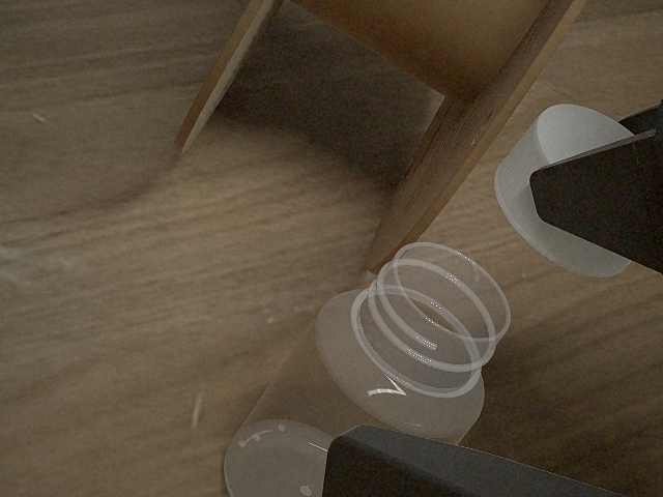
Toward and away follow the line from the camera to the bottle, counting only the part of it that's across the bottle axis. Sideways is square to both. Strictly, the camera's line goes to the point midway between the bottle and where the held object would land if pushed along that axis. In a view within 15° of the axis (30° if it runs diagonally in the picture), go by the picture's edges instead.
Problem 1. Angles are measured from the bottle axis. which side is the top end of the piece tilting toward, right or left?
right
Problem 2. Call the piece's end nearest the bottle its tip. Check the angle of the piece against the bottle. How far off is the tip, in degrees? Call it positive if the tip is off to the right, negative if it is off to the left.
-2.1°
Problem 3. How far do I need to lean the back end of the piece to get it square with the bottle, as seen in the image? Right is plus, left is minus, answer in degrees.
-2.1°
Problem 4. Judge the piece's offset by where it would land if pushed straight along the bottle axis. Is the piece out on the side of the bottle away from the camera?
Yes
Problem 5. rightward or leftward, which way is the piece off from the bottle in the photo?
rightward
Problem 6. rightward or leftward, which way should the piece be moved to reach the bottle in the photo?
leftward
